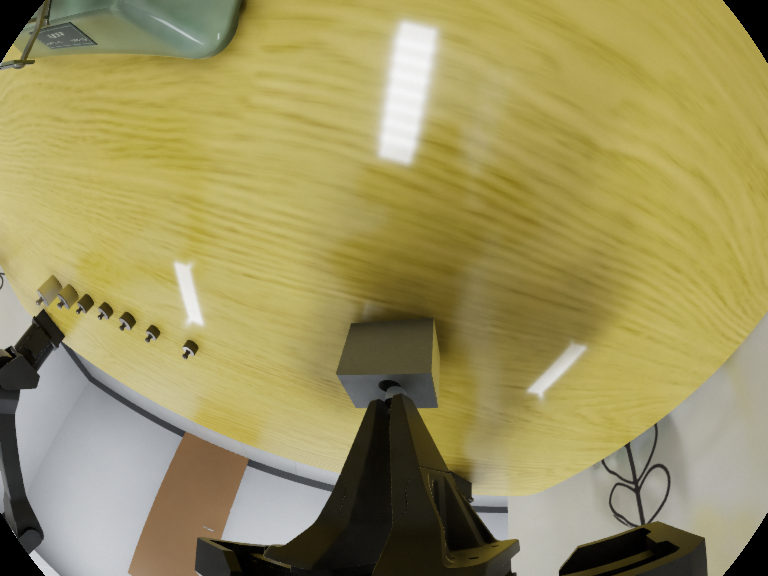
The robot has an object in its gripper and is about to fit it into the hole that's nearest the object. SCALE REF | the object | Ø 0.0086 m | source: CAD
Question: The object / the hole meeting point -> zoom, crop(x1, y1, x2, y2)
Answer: crop(330, 330, 430, 430)
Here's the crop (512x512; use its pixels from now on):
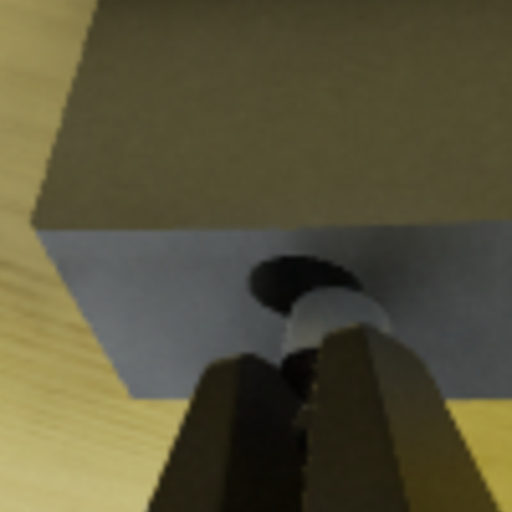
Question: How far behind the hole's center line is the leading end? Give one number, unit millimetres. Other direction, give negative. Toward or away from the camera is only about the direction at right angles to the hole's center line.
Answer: +0.7
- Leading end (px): (341, 317)
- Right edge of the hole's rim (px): (363, 297)
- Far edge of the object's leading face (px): (336, 347)
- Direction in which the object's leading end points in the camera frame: [0.18, -0.50, 0.85]
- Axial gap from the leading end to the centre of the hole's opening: 1.9 mm
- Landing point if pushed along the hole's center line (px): (343, 298)
